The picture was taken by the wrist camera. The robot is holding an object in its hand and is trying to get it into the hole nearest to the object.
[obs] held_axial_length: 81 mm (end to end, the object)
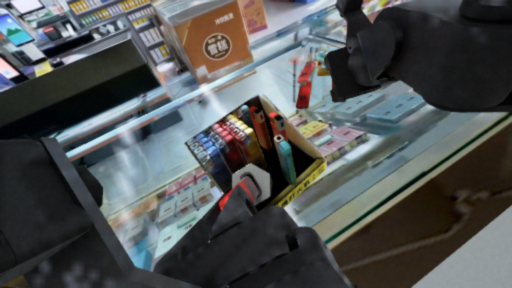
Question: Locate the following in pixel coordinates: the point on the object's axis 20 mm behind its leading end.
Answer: x=247, y=190
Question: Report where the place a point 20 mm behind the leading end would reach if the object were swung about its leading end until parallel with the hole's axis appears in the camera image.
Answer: x=248, y=187
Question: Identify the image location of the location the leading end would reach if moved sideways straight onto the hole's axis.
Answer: x=250, y=185
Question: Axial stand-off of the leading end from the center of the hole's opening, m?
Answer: Hard to tell from nearly end-on: roughly 0.000 to 0.020 m. A side view would settle it.
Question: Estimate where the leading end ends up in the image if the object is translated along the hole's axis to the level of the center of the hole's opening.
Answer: x=251, y=185
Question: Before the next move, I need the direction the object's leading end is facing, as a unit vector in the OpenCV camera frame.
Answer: [0.14, -0.04, 0.99]
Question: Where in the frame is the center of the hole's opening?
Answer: x=251, y=185
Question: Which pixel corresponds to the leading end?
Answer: x=250, y=185
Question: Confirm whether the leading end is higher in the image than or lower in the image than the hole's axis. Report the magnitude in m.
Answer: 0.000 m
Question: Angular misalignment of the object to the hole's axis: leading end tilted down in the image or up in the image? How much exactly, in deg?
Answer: Up, 10.4°
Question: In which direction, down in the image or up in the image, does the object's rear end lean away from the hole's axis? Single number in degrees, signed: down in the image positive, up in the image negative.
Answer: +10.4
